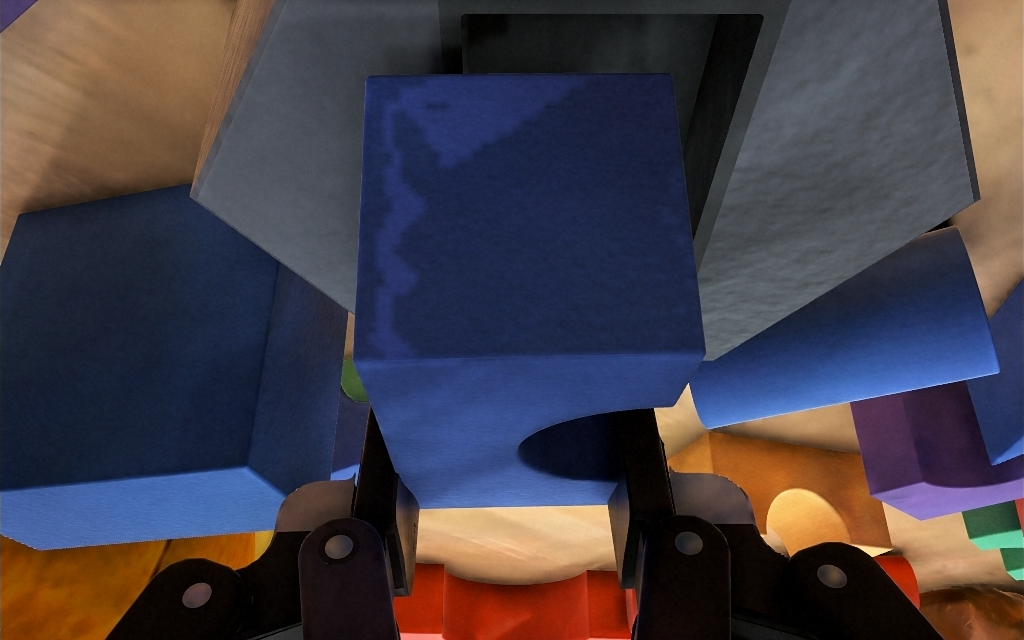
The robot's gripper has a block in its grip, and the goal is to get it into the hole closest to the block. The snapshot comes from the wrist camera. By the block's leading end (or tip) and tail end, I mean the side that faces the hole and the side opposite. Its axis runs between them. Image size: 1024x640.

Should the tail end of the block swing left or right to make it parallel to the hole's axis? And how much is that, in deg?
left, 1.0°
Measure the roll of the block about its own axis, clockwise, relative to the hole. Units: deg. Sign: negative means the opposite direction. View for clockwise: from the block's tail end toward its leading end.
0.7
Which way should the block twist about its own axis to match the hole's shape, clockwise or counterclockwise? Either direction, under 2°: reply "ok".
ok
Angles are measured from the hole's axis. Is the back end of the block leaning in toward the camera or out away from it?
away
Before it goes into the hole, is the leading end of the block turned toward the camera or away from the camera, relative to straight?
toward
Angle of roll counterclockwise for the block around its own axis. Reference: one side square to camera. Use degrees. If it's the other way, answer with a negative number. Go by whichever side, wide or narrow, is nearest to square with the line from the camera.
-2.4
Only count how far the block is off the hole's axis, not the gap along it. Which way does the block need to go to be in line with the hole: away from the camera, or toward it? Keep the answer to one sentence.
It needs to go away from the camera.
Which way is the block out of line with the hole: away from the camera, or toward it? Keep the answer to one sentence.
It is out of line toward the camera.
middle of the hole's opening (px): (587, 200)
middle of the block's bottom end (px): (511, 223)
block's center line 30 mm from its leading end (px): (517, 403)
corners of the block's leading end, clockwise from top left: (363, 70), (673, 68), (601, 316), (411, 319)
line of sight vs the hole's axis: 51.6°
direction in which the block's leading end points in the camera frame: [-0.03, -0.92, 0.40]
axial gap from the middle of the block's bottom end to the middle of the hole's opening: 6.2 mm
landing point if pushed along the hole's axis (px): (511, 193)
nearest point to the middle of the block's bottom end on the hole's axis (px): (589, 231)
